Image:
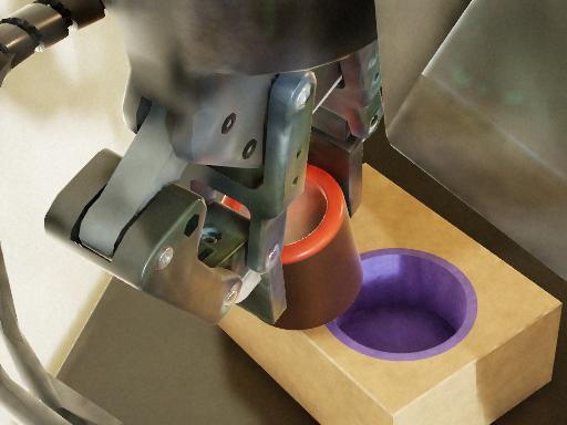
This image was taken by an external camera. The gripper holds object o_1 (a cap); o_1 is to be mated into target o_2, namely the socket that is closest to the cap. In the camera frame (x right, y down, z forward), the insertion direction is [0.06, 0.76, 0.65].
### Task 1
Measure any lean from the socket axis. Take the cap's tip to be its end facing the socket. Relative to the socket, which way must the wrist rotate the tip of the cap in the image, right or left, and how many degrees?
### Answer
Left, 7.9 degrees
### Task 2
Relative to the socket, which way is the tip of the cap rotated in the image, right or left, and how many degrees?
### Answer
Right, 7.9 degrees
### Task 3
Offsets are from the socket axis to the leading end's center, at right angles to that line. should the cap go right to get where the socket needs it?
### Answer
yes
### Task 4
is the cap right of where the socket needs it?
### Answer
no
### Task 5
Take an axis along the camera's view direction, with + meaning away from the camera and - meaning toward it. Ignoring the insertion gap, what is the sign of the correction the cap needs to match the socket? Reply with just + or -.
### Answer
-
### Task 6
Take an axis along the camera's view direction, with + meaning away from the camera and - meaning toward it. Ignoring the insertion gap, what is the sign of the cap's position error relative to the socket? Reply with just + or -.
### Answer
+
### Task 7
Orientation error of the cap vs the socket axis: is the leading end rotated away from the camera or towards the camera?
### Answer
away
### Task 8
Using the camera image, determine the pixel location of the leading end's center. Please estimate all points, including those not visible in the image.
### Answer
x=302, y=279
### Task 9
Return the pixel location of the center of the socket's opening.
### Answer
x=397, y=301
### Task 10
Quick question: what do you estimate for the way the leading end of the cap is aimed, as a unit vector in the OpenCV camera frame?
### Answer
[0.20, 0.62, 0.76]
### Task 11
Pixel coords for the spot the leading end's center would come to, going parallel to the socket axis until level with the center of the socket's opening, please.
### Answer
x=303, y=290
